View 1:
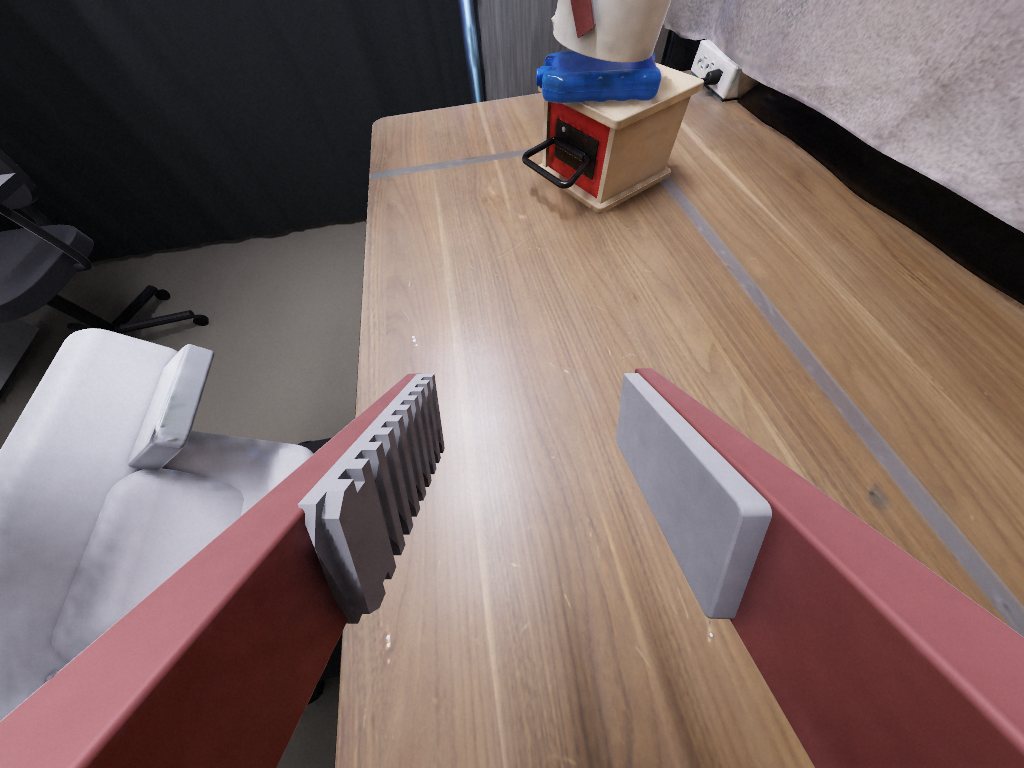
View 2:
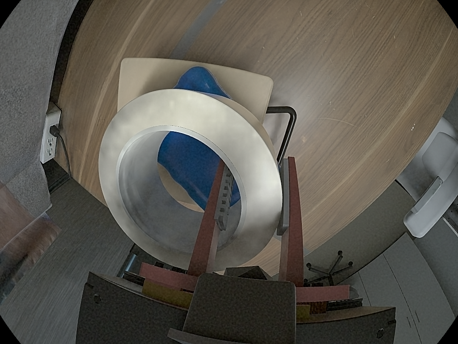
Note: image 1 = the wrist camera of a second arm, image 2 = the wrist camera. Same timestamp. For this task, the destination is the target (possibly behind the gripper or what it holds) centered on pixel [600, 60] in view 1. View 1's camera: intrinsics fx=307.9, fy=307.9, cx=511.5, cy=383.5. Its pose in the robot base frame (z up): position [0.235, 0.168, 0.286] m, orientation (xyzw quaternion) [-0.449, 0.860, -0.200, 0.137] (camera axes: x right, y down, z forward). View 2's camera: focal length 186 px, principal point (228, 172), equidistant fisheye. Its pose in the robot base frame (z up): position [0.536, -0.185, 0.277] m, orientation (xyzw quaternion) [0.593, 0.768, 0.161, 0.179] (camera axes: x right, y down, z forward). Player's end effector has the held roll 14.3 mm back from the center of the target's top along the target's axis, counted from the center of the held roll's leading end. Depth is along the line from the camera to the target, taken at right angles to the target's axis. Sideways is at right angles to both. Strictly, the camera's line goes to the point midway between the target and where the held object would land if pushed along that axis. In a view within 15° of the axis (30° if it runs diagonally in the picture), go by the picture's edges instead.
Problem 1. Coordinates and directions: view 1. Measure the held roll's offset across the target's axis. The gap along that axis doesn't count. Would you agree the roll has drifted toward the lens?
No

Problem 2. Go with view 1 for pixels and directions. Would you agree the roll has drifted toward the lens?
No

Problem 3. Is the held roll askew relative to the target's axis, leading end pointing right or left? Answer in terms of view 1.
Left

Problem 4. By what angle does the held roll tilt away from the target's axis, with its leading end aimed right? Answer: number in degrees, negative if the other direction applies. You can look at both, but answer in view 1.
-9

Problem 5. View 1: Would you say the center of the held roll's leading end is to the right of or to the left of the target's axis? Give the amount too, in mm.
Left, 1.4 mm

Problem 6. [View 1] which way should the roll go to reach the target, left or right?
right
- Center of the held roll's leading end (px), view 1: (602, 41)
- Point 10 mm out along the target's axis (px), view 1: (602, 48)
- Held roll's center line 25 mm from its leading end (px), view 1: (610, 8)
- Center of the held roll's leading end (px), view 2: (200, 171)
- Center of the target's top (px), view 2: (208, 159)
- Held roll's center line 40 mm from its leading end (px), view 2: (179, 195)
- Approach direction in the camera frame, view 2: [0.08, -0.46, 0.88]
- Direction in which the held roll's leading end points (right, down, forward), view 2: [0.18, -0.35, 0.92]
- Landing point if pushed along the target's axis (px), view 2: (204, 164)
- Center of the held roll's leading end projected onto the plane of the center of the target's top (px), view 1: (599, 58)

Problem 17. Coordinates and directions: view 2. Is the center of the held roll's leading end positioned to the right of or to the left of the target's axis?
Left
